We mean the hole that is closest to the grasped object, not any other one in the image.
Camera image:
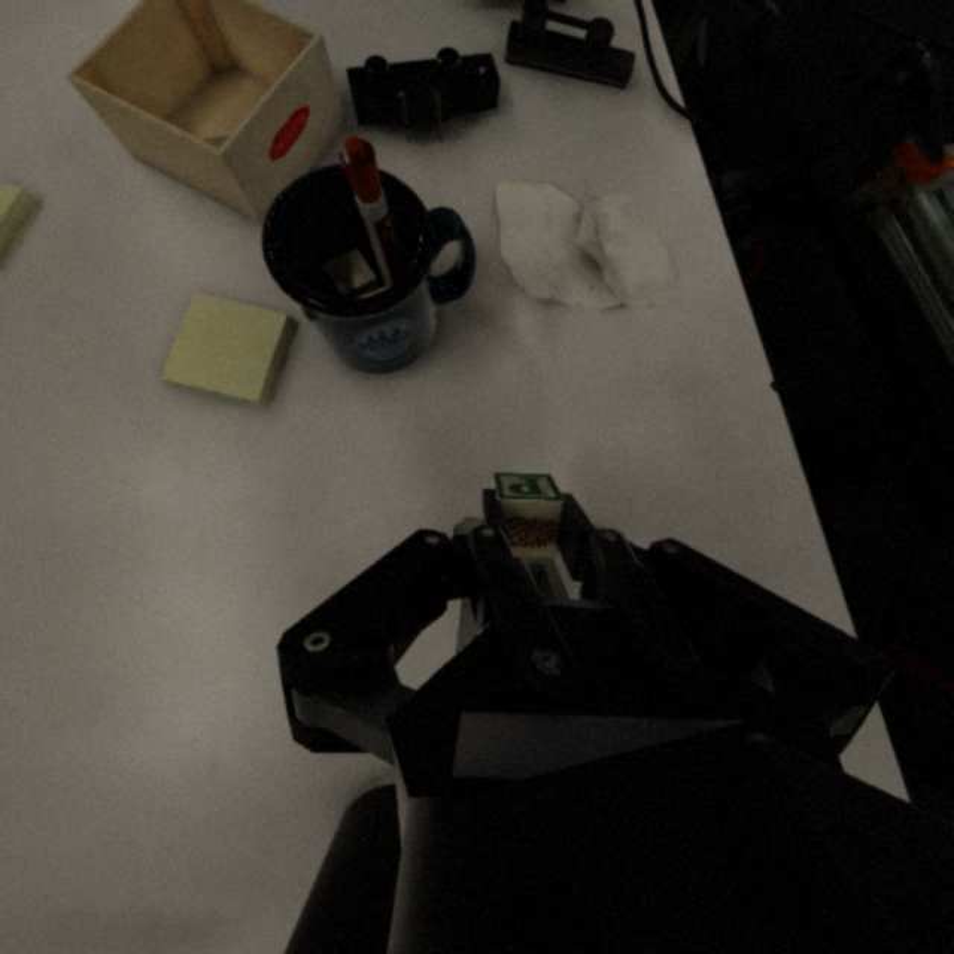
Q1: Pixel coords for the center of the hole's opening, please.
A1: (516, 578)
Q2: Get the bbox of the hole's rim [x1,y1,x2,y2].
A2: [481, 559, 556, 601]
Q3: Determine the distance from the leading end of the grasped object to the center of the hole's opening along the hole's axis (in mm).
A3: 20.9
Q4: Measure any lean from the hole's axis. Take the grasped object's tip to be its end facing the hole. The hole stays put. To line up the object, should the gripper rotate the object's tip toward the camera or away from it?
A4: Rotate the tip 6° toward the camera.
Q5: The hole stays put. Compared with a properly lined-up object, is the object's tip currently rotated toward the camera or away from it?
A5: The tip is rotated 6° away from the camera.
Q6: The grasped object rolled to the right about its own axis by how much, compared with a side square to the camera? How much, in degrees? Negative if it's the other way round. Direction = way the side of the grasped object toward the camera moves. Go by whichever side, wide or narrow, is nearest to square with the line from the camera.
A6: 11
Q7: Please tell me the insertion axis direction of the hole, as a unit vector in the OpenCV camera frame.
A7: [-0.09, 0.95, 0.30]
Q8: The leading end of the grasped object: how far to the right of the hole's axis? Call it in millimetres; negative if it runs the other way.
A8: -0.5
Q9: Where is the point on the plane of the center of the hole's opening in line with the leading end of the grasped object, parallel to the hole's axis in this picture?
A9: (515, 577)
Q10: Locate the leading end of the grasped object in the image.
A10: (520, 540)
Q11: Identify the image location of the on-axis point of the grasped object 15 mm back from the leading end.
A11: (523, 513)
